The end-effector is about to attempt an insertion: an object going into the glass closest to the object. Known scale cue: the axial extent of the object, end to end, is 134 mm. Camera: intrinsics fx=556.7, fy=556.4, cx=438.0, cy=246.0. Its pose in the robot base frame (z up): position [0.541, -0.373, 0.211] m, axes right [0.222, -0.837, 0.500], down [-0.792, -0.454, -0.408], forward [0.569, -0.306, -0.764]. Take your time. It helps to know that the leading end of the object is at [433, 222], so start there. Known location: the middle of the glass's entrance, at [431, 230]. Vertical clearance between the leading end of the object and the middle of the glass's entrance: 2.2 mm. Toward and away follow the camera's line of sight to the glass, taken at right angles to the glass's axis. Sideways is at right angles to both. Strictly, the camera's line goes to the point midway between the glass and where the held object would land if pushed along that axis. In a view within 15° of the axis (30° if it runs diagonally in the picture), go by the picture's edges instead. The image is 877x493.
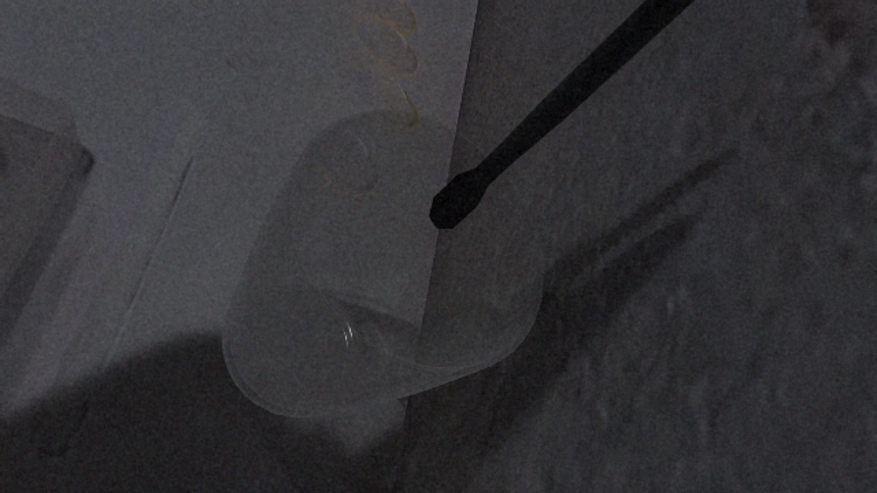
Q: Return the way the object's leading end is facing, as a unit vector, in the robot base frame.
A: [-0.13, 0.04, -0.99]
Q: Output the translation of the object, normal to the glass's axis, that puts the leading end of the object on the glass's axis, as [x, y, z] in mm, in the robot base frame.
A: [-0.7, -0.9, 0.0]
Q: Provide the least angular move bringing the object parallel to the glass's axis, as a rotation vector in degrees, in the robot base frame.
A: [-2, -8, 0]
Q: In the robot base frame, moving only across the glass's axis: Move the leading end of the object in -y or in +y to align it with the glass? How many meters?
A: -y, 0.001 m
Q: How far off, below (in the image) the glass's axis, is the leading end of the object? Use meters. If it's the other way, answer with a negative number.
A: -0.001
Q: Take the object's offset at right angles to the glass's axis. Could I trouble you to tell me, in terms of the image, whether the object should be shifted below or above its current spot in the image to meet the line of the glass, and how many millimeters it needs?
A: Below, 1 mm
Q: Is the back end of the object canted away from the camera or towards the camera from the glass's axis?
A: Away
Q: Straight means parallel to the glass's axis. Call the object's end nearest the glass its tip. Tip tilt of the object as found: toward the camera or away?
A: As found, the tip is tilted 7.9° toward the camera.
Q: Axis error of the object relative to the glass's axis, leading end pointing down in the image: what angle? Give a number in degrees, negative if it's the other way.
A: 1.0
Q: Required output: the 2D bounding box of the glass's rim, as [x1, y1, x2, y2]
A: [294, 113, 540, 367]
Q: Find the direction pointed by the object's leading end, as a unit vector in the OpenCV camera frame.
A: [-0.56, 0.49, 0.67]
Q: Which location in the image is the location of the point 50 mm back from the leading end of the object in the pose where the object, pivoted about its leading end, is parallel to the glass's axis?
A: [581, 90]
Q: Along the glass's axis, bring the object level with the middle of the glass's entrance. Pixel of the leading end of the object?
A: [428, 226]
